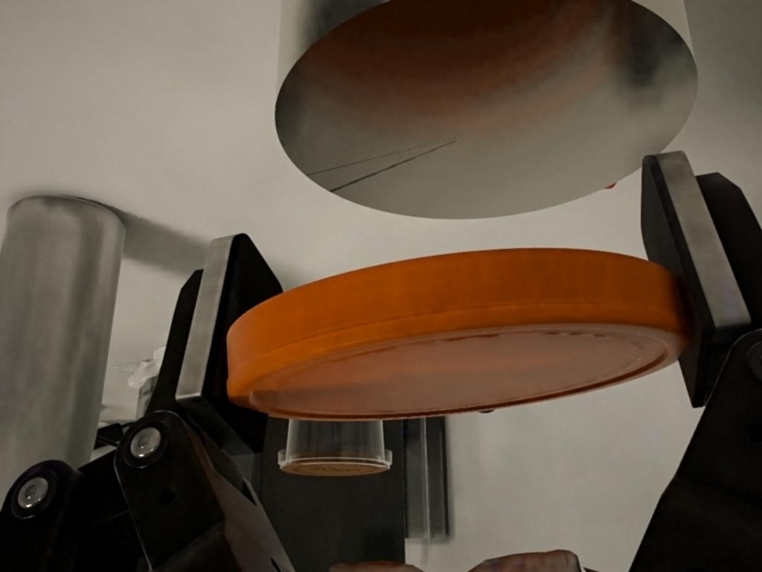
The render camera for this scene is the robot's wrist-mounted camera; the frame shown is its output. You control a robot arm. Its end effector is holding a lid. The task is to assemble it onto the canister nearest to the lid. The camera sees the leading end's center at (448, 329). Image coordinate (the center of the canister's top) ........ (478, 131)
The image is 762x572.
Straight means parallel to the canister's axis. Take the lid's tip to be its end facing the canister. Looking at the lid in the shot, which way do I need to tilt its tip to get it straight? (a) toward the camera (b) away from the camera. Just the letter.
b

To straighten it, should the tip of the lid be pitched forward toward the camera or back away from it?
The tip should be pitched back away from the camera.

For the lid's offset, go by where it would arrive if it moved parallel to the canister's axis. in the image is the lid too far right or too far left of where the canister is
too far left

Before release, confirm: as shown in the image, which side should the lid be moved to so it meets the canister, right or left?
Right

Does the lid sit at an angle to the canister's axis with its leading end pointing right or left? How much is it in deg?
Left, 5 deg

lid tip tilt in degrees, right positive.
-5

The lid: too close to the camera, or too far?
Too far
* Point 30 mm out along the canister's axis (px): (488, 289)
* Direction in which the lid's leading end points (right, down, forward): [-0.09, -0.94, 0.32]

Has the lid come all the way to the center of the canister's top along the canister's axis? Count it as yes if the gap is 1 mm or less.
No
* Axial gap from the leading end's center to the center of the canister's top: 33.9 mm
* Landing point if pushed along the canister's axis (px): (441, 160)
